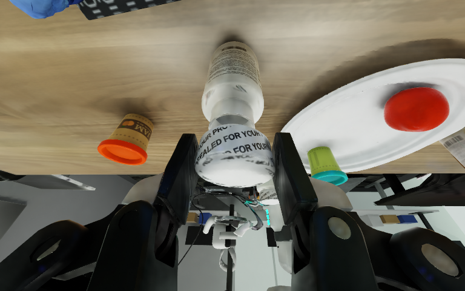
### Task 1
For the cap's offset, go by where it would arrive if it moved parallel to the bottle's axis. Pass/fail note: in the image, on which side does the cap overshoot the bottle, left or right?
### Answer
Right

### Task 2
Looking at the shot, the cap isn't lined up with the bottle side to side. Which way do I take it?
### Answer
Left

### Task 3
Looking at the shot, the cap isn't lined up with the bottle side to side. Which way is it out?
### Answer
Right

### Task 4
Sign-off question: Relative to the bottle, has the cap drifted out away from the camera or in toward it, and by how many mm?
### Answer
In toward the camera, 7.0 mm

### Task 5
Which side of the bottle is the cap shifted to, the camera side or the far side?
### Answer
The camera side, 7.0 mm.

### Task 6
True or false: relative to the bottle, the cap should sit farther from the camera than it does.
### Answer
True
